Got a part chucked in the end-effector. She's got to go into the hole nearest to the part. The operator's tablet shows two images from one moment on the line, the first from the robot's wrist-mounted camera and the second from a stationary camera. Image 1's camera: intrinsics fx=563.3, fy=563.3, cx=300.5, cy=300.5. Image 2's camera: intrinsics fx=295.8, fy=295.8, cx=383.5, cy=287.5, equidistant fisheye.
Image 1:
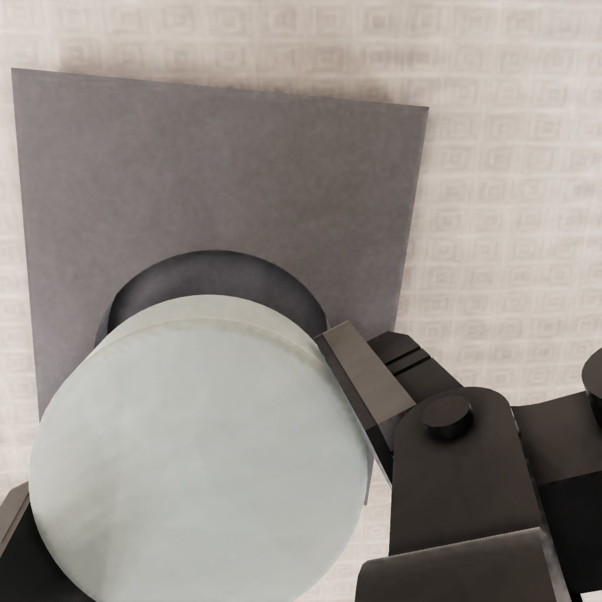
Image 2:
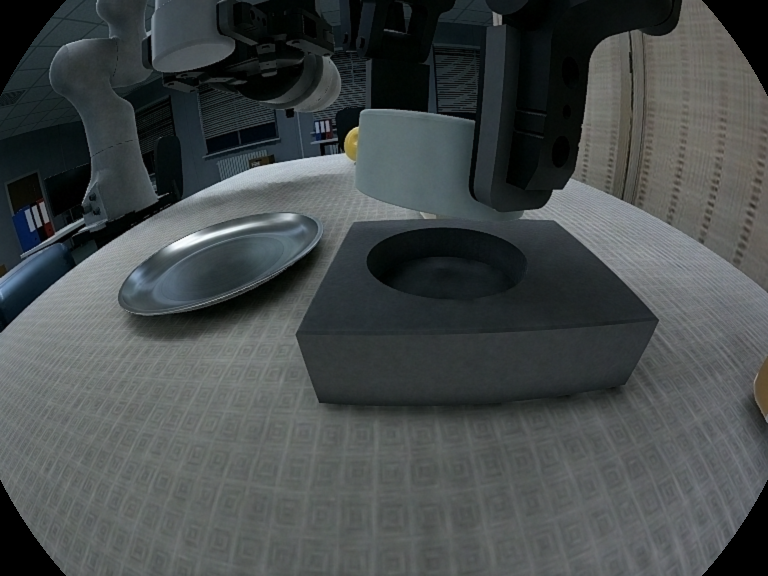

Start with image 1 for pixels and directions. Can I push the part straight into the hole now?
Not yet. Tilt the part's back end 10° away from the camera, pivoting on its leading end. Move the part 2.6 mm towards the camera. Then push it straight in.
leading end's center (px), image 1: (210, 427)
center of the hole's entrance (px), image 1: (217, 365)
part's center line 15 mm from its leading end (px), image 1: (205, 463)
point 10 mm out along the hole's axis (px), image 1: (215, 387)
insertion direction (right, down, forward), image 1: [-0.10, -0.35, 0.93]
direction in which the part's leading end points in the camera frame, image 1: [-0.11, -0.18, 0.98]
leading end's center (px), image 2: (439, 192)
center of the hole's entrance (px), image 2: (447, 254)
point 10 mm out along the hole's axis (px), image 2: (448, 226)
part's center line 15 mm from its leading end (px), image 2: (447, 144)
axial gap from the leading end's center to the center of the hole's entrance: 20.9 mm
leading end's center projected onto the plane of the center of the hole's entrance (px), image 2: (439, 254)
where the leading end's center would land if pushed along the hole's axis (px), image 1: (215, 375)
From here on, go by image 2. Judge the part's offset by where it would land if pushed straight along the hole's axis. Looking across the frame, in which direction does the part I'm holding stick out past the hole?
To the left.
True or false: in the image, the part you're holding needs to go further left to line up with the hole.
False
